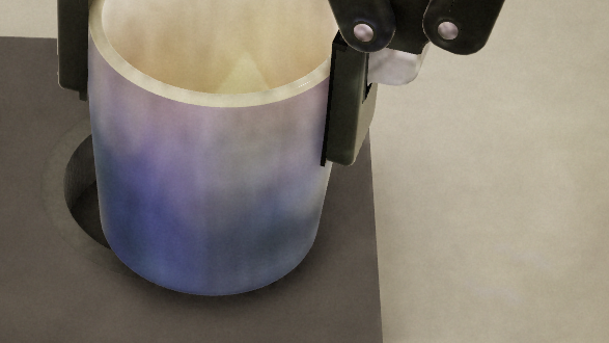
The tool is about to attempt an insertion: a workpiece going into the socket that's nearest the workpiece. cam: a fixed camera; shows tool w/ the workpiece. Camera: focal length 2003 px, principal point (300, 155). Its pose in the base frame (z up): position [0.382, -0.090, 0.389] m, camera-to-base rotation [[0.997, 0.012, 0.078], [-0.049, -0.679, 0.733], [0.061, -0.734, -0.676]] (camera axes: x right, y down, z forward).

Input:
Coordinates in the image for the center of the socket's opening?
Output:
(178, 183)
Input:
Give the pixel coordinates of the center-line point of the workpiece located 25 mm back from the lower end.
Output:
(213, 148)
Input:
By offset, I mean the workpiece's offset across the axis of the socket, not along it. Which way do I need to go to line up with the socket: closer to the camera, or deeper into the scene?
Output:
Deeper into the scene.
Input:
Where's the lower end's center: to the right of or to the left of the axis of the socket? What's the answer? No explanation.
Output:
right
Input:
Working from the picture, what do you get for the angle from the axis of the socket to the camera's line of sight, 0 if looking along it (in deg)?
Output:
46
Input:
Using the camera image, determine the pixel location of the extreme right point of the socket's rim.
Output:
(292, 187)
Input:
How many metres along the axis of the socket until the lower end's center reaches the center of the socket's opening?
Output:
0.002 m
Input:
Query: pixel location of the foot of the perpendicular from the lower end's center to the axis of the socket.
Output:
(178, 177)
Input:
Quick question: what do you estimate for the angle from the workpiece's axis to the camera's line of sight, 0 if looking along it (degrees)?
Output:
45
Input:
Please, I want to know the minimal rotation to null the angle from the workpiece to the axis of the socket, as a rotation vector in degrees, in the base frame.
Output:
[0, -1, 0]
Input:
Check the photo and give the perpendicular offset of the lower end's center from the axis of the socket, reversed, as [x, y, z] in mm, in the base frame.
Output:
[-7.5, 16.2, 0.0]
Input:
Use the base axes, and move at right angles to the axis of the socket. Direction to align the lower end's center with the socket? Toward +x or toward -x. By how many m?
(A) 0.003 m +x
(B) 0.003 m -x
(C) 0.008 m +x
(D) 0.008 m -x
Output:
D
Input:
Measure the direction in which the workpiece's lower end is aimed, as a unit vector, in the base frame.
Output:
[-0.01, 0.00, -1.00]
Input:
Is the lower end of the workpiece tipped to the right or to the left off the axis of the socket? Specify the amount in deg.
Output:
1 degree left
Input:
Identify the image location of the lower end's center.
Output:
(209, 222)
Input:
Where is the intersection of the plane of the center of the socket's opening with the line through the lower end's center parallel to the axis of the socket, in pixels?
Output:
(208, 228)
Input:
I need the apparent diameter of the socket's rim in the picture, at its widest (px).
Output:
229
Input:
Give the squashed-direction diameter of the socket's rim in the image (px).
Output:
158
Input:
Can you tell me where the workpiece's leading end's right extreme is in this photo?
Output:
(315, 226)
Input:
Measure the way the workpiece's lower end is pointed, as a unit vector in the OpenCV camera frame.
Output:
[-0.07, 0.73, 0.68]
